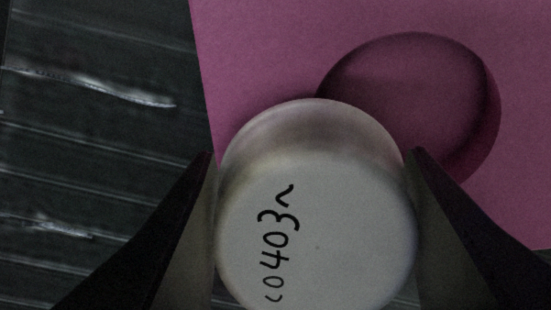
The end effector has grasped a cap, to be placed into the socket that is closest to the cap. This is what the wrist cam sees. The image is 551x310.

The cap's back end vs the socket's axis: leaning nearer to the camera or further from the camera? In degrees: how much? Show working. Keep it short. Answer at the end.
If it were straight, the cap would be seen about 33° from end-on
It's seen about 26° from end-on
Its back end leans 33 - 26 = 7° nearer to the camera, so its leading end points further from the camera
=> nearer, 7°

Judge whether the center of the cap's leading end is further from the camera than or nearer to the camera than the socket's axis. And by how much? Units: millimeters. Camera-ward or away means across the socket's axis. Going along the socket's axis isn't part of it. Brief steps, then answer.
Leading end at [312, 186], socket at [405, 123]
Gap along the axis ≈ 6.8 mm
Pushed straight in, it lands at [311, 169]
Its miss has a component of 25.4 px further from the camera
Scale that way ≈ 3.88 px/mm
Offset = 25.4 / 3.88 = 6.5 mm
=> further, 6.5 mm

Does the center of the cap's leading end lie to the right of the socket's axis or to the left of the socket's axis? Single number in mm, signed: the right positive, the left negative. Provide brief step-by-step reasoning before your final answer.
Leading end at [312, 186], socket at [405, 123]
Gap along the axis ≈ 6.8 mm
Pushed straight in, it lands at [311, 169]
Its miss has a component of 102.0 px to the left
Scale that way ≈ 4.49 px/mm
Offset = 102.0 / 4.49 = 22.7 mm
=> -22.7

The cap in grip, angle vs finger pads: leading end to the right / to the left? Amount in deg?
0°
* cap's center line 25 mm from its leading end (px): [317, 246]
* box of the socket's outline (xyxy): [308, 31, 500, 204]
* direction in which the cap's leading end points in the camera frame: [-0.08, -0.39, 0.92]
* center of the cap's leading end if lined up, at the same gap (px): [410, 138]
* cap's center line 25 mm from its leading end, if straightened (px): [319, 258]
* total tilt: 6°
